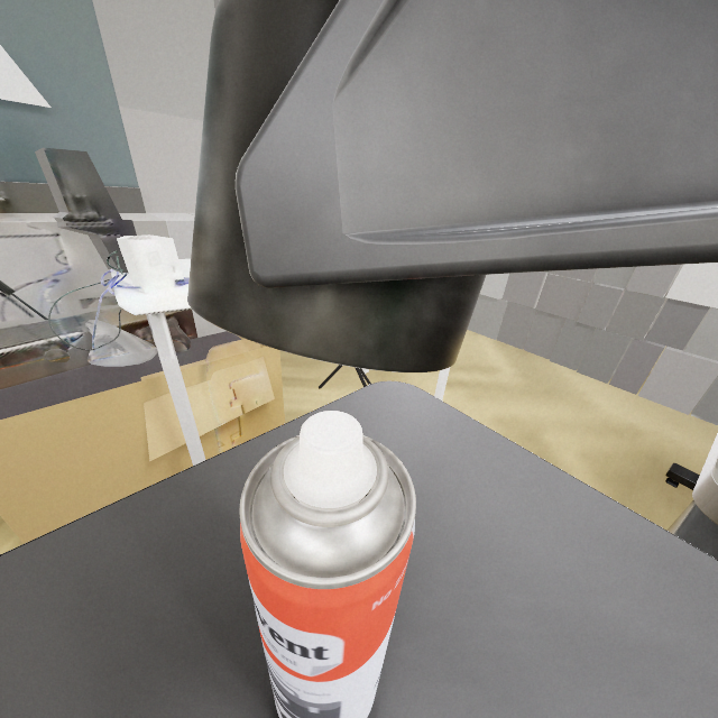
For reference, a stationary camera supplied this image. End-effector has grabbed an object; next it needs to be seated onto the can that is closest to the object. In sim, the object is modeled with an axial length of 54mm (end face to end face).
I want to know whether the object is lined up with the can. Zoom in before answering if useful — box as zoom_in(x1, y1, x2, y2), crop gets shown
zoom_in(100, 170, 470, 540)
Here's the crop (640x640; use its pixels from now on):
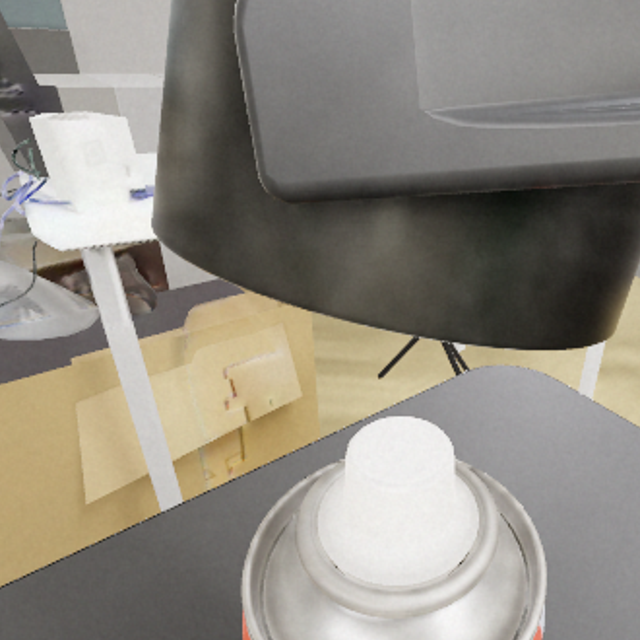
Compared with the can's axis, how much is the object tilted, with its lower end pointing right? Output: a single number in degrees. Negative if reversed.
-11
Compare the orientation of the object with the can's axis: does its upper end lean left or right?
right
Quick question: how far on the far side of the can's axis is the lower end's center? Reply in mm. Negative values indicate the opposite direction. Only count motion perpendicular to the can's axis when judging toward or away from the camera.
-1
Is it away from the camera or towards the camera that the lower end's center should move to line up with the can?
away
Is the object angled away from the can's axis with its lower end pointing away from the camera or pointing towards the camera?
towards
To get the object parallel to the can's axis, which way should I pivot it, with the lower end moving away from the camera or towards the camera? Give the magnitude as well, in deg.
away, 10 degrees
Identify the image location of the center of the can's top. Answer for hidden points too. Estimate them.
(401, 447)
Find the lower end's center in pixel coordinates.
(399, 261)
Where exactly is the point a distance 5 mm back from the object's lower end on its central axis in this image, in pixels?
(408, 220)
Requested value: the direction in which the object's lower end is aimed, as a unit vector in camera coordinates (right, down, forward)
[-0.24, 0.92, 0.29]
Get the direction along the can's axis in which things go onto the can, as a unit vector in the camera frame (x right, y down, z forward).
[-0.06, 0.87, 0.48]
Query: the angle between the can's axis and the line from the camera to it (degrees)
48 degrees
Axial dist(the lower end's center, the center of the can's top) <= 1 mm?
no
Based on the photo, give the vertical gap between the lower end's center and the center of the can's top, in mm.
30 mm
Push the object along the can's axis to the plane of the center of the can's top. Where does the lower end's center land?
(396, 453)
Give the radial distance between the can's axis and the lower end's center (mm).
2 mm
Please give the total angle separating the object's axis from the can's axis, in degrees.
15 degrees
